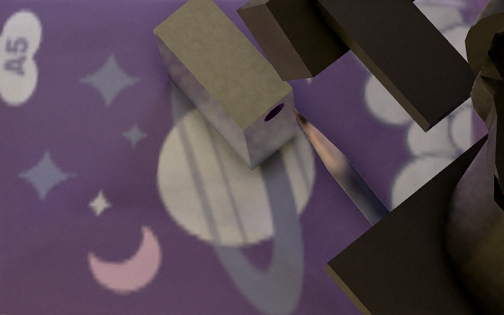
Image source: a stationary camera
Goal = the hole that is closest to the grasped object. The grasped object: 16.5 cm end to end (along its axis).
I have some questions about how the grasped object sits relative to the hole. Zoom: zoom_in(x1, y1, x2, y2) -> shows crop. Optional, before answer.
zoom_in(230, 80, 360, 210)
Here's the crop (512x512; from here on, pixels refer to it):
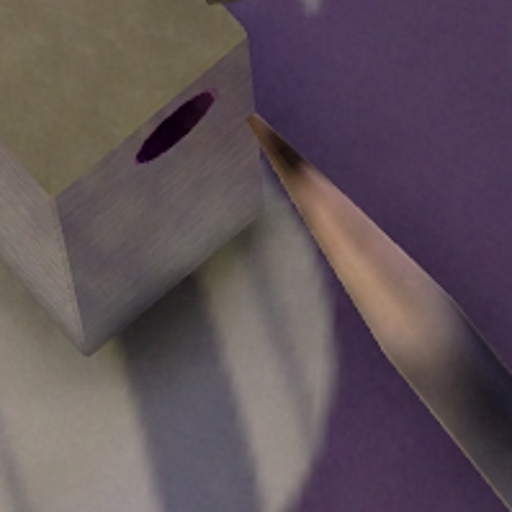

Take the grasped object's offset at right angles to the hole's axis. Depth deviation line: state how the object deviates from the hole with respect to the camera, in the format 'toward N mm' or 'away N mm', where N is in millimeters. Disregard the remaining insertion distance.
away 1.3 mm

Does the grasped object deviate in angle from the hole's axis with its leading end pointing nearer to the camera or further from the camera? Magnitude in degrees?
nearer, 10.7 degrees

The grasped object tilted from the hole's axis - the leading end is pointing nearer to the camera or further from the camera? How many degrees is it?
nearer, 10.7 degrees
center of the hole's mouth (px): (175, 127)
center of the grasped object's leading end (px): (250, 116)
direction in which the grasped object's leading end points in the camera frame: [-0.63, -0.78, 0.05]
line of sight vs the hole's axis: 75.8 degrees
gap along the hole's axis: 3.2 mm
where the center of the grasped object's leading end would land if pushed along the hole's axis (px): (224, 87)
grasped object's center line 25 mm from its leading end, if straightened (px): (451, 338)
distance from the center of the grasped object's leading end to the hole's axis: 5.3 mm
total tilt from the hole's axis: 11.2 degrees
